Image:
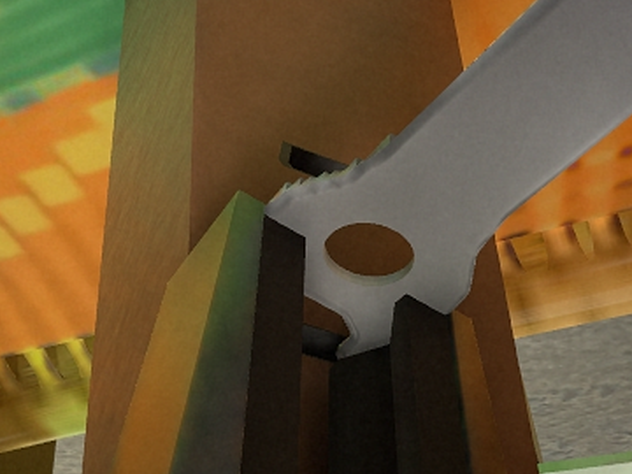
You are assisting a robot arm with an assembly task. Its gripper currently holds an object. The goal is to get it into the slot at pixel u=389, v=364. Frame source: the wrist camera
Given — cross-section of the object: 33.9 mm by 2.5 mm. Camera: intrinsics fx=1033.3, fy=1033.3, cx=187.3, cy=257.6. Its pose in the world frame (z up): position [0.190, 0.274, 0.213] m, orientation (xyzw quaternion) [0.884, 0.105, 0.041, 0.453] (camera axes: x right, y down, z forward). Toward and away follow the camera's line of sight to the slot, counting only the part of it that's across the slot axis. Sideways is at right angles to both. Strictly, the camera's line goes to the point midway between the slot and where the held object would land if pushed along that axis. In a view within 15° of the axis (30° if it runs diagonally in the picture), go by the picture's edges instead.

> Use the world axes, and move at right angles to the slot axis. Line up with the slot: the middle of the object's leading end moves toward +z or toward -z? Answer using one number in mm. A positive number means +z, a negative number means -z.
0.1
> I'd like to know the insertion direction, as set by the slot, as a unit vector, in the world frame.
[-0.23, -0.97, 0.00]
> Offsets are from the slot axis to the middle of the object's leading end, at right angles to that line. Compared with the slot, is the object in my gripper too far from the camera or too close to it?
It's too close to the camera.
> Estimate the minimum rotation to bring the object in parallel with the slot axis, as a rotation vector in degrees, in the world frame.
[1, 0, 1]
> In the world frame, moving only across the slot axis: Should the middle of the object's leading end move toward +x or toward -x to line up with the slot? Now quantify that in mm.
+x, 21.4 mm
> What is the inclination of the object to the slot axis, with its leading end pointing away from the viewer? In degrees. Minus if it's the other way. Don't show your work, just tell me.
-1
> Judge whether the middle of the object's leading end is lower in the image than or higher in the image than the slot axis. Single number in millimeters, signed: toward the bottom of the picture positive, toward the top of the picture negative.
-15.9
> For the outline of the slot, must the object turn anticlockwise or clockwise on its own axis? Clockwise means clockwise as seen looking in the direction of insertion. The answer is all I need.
anticlockwise
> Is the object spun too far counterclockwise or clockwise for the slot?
Clockwise
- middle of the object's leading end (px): (280, 328)
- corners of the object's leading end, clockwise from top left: (208, 284), (353, 361), (352, 372), (205, 295)
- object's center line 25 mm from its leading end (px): (370, 247)
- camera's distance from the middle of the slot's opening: 18.1 cm
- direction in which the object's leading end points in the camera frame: [-0.46, 0.52, 0.72]
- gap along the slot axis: 0.9 mm
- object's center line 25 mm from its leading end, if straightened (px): (368, 248)
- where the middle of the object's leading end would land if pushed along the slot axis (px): (277, 330)
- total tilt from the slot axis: 1 degree
